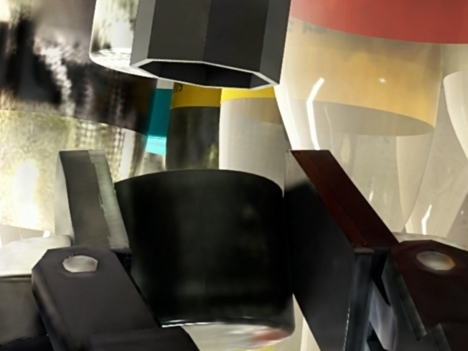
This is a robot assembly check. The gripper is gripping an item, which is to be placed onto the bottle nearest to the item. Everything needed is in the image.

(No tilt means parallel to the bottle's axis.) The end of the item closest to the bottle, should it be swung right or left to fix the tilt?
It should be swung right.

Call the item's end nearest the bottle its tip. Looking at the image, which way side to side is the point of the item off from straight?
Left

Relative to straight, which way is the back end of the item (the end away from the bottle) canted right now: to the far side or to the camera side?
Camera side

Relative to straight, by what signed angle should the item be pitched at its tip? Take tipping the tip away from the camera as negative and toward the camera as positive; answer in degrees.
+14.2°

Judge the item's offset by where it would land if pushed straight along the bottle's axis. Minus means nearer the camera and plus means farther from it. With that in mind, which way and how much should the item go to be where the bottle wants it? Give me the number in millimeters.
+18.1 mm
